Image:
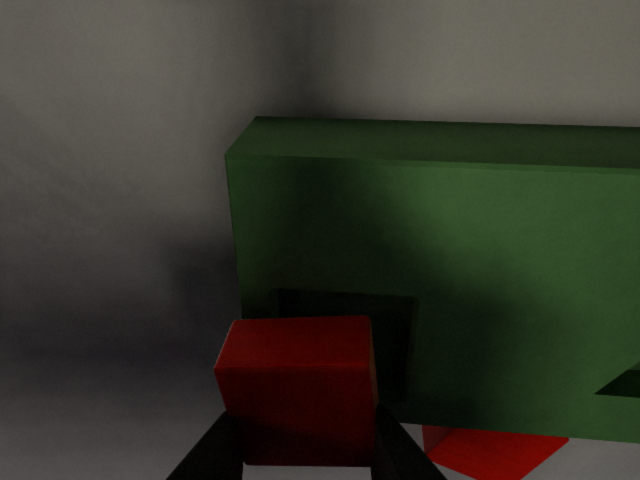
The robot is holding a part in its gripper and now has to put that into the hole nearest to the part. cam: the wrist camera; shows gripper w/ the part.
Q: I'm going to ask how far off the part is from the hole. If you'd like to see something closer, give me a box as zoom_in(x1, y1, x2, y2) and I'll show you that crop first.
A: zoom_in(150, 90, 540, 480)
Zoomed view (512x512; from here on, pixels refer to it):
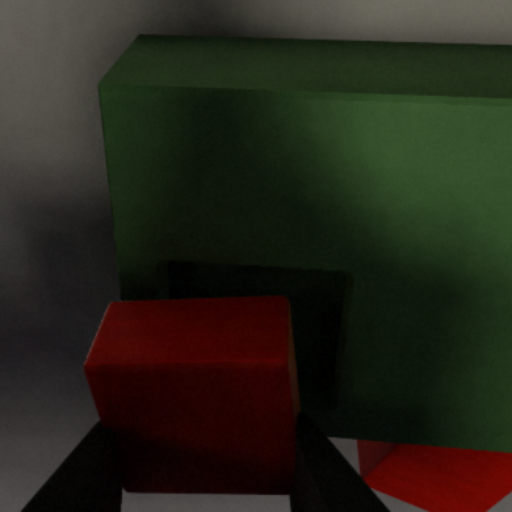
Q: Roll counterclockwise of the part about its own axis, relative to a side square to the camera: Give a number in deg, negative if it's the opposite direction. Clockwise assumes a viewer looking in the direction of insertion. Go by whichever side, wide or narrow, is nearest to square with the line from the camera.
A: +15
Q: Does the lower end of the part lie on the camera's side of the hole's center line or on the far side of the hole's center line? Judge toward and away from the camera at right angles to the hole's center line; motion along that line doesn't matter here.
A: far side
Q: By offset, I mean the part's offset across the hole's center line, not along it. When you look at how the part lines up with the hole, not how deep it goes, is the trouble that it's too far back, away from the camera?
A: Yes
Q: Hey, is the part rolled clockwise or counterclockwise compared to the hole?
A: counterclockwise
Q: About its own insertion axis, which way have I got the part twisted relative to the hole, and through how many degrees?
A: Counterclockwise, through 8 degrees.
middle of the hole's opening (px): (251, 340)
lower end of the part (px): (209, 364)
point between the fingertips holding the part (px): (204, 442)
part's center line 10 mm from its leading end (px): (201, 408)
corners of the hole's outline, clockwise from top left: (155, 259), (355, 271), (336, 411), (165, 397)
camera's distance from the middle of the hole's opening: 11.5 cm
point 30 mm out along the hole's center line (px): (238, 488)
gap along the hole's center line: 4.1 mm
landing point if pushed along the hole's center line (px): (211, 348)
